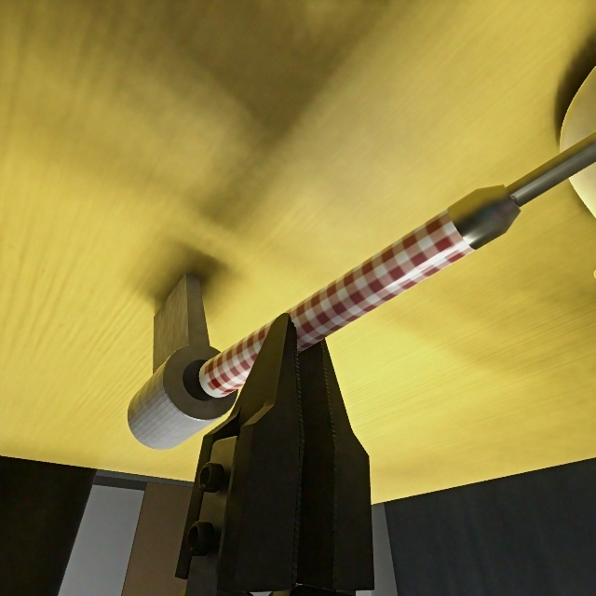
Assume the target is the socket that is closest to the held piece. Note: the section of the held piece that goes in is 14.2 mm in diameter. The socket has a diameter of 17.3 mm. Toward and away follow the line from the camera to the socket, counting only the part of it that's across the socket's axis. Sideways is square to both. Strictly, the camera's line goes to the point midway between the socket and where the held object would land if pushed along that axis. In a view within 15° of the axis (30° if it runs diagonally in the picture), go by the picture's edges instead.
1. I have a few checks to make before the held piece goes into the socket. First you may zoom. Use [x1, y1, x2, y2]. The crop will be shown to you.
[150, 320, 290, 460]
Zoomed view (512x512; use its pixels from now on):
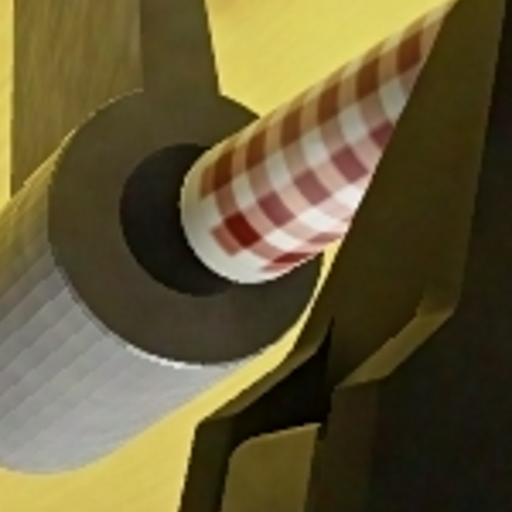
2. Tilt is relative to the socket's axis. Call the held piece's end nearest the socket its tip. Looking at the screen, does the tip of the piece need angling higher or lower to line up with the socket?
Lower
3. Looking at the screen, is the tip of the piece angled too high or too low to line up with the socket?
Too high
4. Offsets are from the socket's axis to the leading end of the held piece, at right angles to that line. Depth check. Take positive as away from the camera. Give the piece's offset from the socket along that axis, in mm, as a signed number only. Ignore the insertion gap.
-5
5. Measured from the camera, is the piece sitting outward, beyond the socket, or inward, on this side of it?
Inward
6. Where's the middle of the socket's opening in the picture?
(196, 217)
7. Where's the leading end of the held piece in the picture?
(235, 218)
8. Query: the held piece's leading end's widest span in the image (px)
137 px
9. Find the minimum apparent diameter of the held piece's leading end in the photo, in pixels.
116 px
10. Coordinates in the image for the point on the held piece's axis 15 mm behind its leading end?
(318, 167)
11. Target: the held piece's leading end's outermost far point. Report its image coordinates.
(278, 182)
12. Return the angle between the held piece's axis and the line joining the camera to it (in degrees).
36°
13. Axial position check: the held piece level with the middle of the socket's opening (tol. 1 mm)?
no
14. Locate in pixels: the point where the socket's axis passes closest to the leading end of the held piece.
(248, 173)
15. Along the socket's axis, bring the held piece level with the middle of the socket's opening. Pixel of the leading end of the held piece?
(182, 261)
